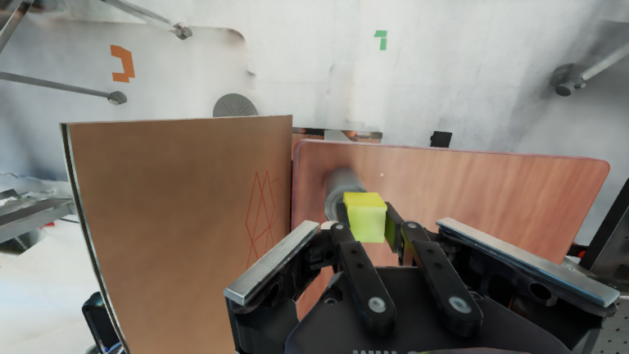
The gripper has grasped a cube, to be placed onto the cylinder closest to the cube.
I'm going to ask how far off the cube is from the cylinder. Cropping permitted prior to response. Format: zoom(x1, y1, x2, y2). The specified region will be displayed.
zoom(290, 150, 420, 280)
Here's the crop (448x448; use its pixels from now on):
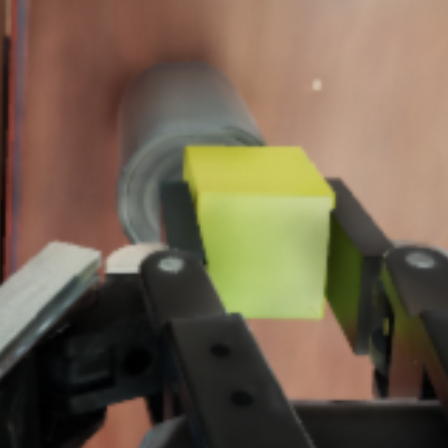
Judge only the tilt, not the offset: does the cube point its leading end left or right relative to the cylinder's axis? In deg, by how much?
1° left
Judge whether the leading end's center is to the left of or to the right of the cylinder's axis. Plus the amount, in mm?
9 mm right
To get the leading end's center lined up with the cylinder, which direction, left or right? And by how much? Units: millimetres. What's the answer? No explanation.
9 mm left
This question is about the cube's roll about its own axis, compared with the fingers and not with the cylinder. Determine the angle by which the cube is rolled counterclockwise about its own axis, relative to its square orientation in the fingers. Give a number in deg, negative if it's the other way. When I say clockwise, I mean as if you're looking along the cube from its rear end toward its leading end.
-2
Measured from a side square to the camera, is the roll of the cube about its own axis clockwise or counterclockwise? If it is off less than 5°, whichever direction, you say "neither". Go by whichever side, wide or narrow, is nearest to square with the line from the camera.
clockwise
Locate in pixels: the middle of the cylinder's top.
(200, 200)
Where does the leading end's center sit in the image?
(239, 201)
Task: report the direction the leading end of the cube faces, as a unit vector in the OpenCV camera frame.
[0.04, -0.27, 0.96]
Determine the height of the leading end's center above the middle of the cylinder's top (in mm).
1
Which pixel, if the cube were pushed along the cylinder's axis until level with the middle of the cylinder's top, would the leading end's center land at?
(238, 198)
